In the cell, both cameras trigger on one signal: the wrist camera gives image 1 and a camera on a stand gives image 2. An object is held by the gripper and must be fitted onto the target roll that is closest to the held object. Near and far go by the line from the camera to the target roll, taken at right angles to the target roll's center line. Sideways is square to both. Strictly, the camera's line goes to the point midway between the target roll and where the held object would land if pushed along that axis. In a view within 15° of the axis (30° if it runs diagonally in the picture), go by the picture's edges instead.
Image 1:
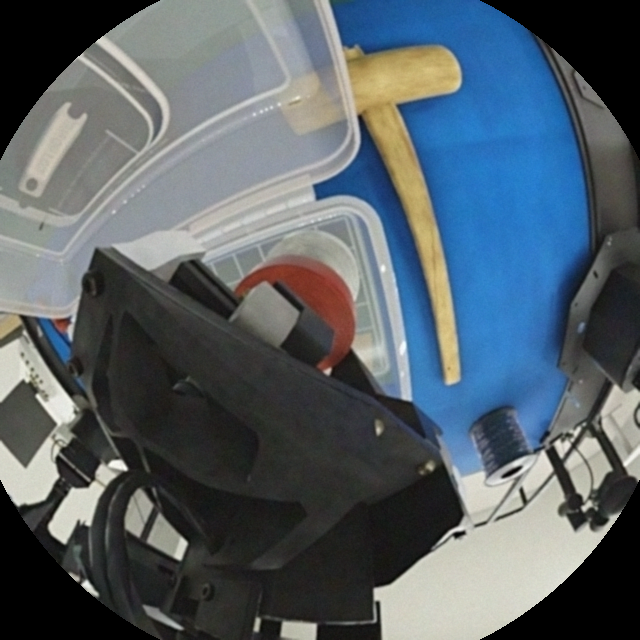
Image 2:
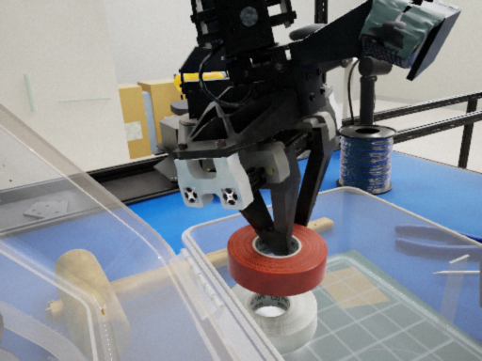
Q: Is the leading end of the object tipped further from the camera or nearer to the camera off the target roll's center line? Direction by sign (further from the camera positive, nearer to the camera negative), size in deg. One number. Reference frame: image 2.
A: 1.0
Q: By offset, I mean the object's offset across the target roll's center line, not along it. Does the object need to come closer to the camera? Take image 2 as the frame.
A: No.
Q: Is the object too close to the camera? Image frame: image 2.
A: Yes.
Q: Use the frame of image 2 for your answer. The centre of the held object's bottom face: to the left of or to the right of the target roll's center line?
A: right
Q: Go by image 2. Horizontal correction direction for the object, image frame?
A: left
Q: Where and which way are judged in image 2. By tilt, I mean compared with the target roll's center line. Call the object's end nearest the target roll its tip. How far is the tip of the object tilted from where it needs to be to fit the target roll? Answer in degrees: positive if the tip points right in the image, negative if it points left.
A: -2.9°
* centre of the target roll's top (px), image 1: (308, 283)
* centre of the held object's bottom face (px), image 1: (295, 311)
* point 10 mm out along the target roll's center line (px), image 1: (306, 288)
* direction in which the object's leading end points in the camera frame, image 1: [0.13, -0.52, 0.84]
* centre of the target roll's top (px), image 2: (269, 302)
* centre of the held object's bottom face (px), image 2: (276, 265)
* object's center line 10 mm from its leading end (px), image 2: (276, 253)
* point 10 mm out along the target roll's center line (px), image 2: (269, 291)
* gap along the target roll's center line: 35.5 mm
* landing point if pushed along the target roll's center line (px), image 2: (277, 303)
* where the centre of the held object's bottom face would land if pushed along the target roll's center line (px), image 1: (304, 289)
